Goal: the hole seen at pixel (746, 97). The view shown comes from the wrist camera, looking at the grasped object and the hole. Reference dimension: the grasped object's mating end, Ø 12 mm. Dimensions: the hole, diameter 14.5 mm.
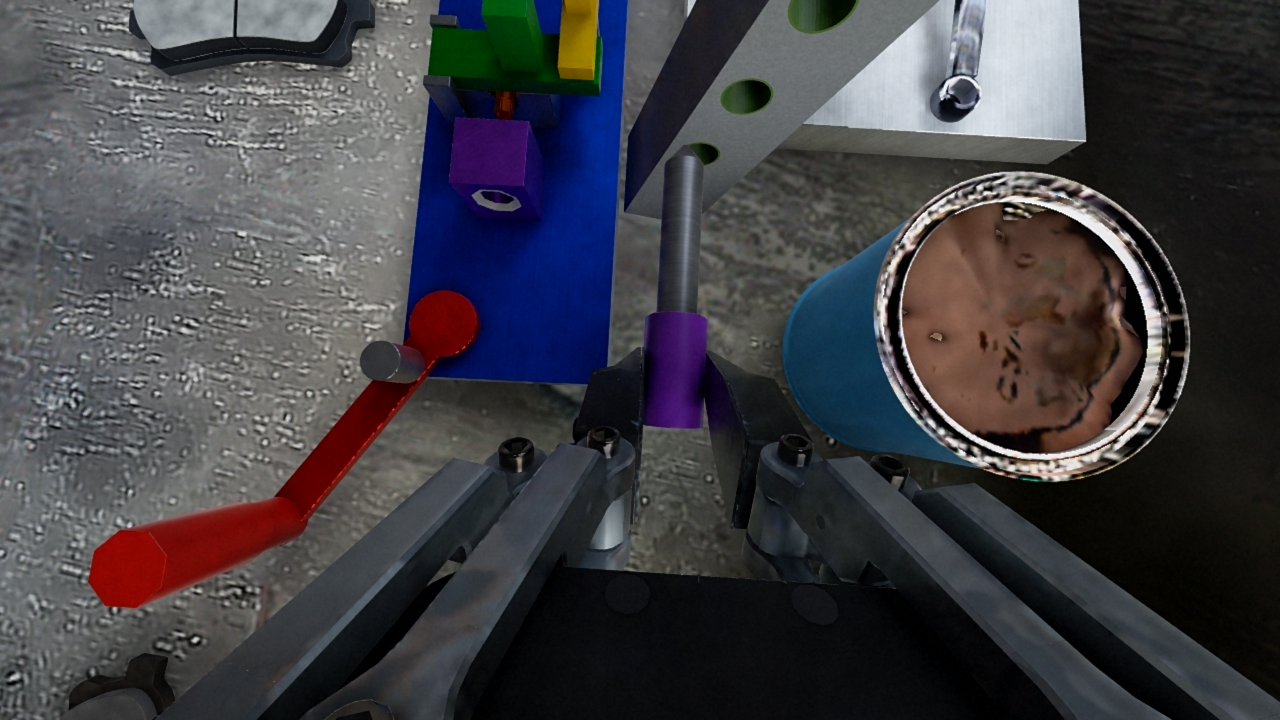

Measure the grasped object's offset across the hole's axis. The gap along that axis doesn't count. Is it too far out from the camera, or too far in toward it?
Too far in toward the camera, 2.8 mm.
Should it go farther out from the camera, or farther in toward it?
Farther out from the camera, 2.8 mm.
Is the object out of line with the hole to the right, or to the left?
left
